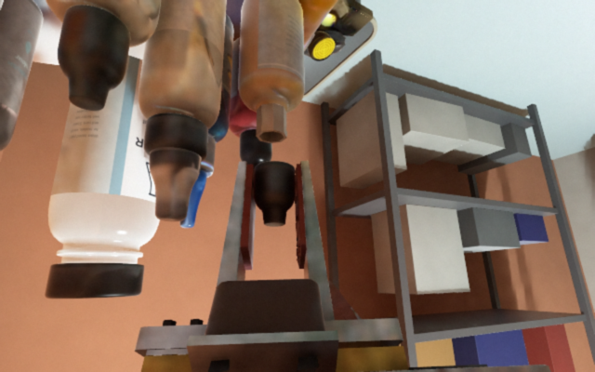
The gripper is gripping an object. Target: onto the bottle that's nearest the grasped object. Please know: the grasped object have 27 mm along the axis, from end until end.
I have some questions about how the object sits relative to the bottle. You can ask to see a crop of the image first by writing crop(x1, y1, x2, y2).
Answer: crop(190, 110, 330, 250)
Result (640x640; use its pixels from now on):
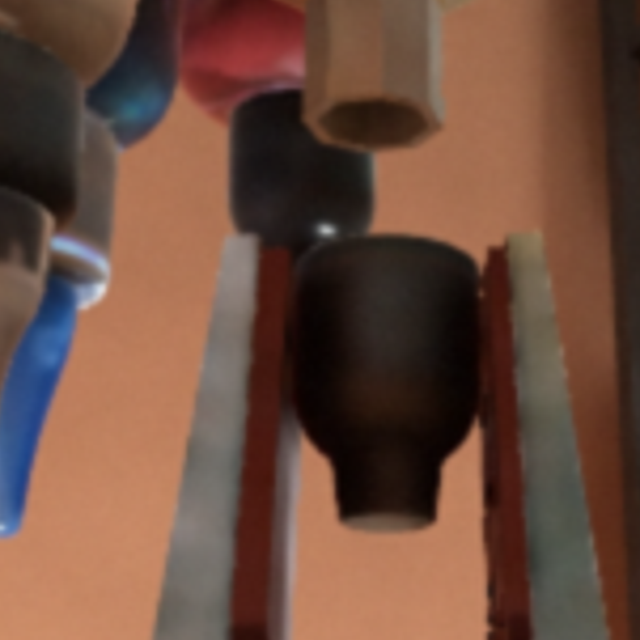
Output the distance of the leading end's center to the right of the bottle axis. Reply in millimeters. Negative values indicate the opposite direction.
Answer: 1.5
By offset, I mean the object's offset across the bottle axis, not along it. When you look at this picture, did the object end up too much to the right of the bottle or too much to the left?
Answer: right
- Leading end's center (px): (387, 269)
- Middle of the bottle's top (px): (373, 123)
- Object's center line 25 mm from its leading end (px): (386, 503)
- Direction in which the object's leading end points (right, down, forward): [-0.02, -0.94, 0.33]
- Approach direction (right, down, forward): [-0.02, -0.96, 0.29]
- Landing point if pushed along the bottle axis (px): (387, 128)
